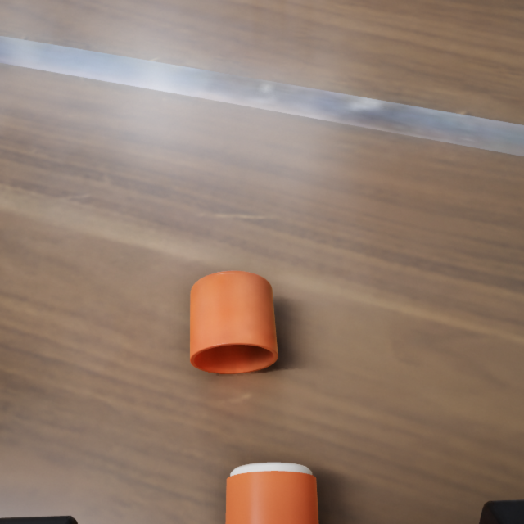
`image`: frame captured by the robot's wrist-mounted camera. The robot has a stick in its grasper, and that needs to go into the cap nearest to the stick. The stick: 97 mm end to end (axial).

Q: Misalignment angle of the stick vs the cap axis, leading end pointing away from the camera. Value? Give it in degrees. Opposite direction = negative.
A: 1.5

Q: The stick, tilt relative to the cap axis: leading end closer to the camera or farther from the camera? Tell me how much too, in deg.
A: farther, 1.5°

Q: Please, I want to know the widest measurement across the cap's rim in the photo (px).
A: 81 px

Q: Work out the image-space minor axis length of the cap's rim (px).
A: 28 px

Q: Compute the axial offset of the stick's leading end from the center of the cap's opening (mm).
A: 33.2 mm

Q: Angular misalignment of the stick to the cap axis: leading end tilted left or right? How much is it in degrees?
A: right, 3.0°

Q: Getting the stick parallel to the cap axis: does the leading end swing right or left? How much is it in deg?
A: left, 3.0°

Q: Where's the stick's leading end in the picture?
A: (271, 470)

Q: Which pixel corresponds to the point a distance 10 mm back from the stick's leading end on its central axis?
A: (271, 509)

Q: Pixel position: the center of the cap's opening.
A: (234, 359)

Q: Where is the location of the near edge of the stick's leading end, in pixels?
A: (271, 461)

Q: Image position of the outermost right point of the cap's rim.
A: (274, 357)

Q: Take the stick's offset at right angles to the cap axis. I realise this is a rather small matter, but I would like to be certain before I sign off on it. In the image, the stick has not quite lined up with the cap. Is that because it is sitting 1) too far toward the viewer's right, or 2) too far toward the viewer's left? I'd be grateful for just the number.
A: 1

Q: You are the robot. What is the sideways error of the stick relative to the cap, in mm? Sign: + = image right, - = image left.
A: +9.1 mm

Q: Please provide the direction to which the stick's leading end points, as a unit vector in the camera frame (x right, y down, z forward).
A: [-0.01, -0.85, 0.52]

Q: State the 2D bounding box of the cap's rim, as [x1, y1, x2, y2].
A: [193, 344, 274, 373]

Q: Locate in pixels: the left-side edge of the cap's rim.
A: (193, 362)

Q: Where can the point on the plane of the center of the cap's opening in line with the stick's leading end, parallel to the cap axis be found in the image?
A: (263, 357)
